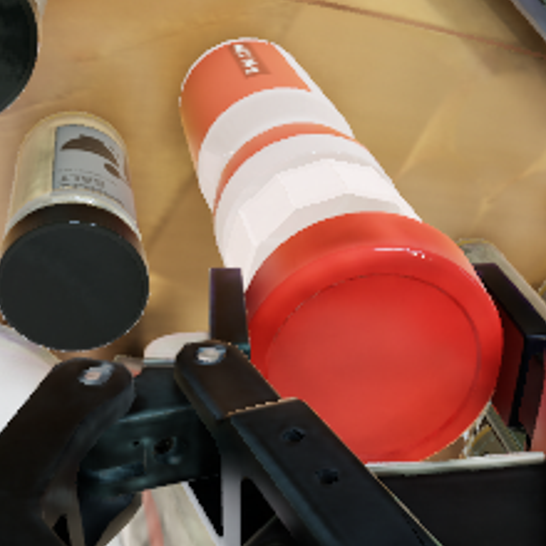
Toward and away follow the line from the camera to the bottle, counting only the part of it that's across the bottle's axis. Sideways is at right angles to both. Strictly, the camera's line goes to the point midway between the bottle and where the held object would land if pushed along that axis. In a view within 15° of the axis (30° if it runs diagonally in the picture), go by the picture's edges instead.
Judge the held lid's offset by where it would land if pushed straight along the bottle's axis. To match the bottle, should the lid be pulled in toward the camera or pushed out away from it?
Pulled in
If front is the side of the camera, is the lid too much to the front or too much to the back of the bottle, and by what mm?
Too much to the back, 1.9 mm.
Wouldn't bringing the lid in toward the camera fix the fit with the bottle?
Yes
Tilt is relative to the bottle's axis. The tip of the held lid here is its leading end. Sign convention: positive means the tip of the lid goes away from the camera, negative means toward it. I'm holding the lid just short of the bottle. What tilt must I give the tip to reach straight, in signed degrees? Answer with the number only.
-13
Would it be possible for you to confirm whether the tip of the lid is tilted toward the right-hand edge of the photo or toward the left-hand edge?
It is tilted toward the right-hand edge.
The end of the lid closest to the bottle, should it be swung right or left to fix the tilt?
It should be swung left.
